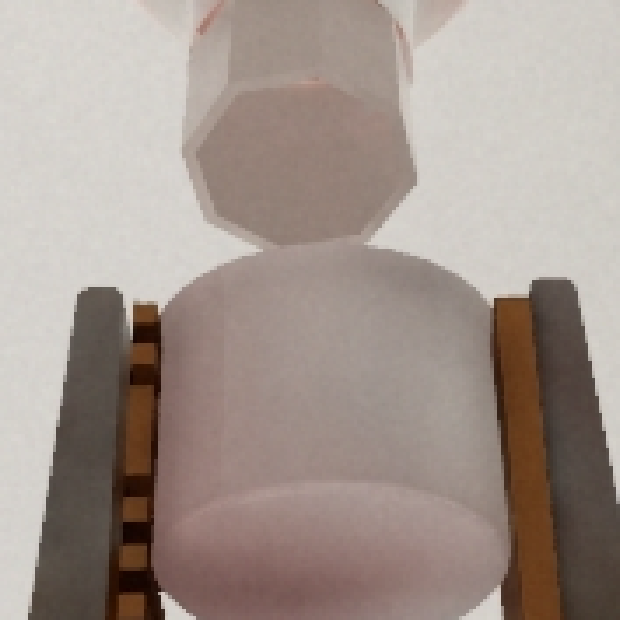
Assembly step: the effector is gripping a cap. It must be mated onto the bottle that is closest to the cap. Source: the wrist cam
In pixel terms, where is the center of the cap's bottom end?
x=326, y=350
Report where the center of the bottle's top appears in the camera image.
x=299, y=165
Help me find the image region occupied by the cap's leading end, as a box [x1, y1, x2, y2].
[151, 242, 500, 440]
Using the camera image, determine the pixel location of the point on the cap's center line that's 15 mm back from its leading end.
x=329, y=497
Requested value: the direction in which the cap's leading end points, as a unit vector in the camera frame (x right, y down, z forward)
[-0.01, -0.79, 0.61]
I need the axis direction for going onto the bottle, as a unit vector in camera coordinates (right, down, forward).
[0.00, -0.62, 0.78]
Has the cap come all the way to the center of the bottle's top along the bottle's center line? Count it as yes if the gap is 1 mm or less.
No
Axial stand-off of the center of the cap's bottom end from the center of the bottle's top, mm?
25.8 mm
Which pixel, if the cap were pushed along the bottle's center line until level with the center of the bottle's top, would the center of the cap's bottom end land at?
x=323, y=181
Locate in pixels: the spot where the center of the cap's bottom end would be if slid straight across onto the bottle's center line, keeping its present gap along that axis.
x=299, y=333
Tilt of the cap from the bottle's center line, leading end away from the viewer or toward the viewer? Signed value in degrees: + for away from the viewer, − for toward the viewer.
-14
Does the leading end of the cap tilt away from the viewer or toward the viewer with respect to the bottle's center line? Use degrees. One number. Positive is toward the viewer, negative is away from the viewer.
14
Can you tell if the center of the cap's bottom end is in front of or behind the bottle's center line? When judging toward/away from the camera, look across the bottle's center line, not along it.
Behind
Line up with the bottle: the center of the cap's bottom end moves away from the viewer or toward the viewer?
Toward
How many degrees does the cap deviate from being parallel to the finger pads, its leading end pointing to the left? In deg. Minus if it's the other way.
0
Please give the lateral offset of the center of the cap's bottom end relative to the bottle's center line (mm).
3.2
